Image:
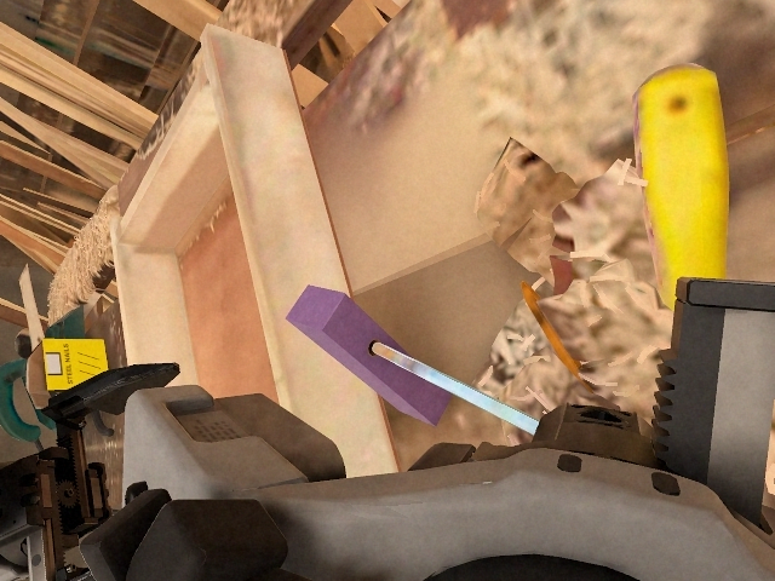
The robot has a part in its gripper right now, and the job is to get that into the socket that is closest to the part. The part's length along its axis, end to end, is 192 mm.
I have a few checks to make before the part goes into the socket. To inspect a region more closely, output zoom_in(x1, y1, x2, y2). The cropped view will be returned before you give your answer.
zoom_in(320, 280, 450, 410)
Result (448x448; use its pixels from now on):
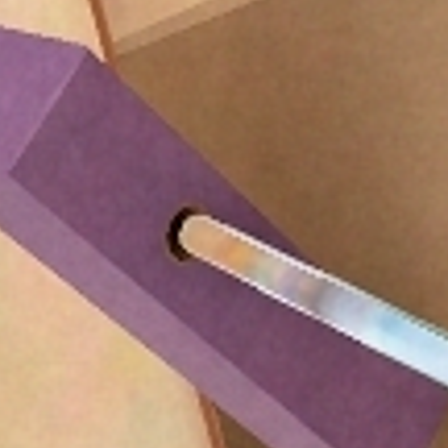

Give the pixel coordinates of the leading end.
(193, 232)

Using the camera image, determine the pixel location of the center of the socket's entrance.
(188, 233)

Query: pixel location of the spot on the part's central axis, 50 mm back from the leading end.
(331, 300)

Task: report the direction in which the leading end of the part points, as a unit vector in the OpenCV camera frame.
[-0.41, -0.09, 0.91]

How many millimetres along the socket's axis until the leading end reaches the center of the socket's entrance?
1 mm

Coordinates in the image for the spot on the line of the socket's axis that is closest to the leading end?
(192, 234)

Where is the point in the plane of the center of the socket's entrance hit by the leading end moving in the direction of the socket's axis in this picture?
(189, 230)

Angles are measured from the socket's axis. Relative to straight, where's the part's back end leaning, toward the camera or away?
It's leaning toward the camera.

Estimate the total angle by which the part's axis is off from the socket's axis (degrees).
18°
